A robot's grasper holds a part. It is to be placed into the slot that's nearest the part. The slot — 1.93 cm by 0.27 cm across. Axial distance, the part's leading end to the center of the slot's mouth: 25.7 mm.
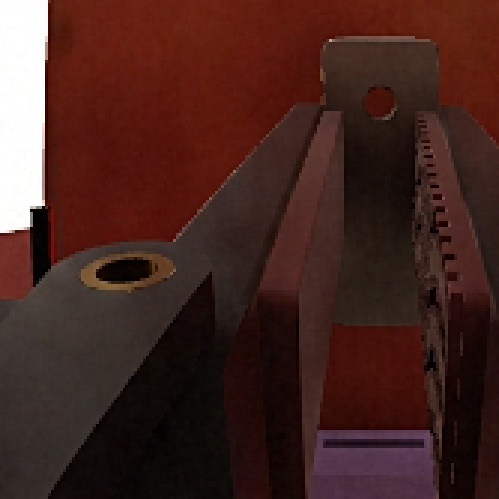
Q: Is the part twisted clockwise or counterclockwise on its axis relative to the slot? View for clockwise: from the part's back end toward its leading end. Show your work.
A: Across its leading end, its midline runs from [327, 324] to [429, 324]
Matched to the slot, that would run from [328, 322] to [429, 326]
So it's rolled about 6° counterclockwise
So: Counterclockwise

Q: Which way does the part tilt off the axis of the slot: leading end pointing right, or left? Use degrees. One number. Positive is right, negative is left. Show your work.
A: Leading end at [378, 324]
30 mm back along its center line: [379, 152]
If it were straight, that would be at [368, 151]
The difference has a component of 11.2 px right
At about 6.34 px/mm, that's 11.2 / 6.34 = 1.8 mm
Its back end leans asin(1.8 / 30) = 3° that way, so its leading end points left
So: -3

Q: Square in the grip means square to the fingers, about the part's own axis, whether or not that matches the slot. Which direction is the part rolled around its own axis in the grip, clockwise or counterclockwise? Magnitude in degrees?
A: 2° counterclockwise

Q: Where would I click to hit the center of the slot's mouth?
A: [374, 443]

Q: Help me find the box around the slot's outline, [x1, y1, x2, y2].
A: [322, 439, 425, 447]

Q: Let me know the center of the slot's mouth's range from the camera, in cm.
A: 15.3 cm

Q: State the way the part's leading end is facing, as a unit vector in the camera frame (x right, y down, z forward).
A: [-0.01, 0.93, 0.37]
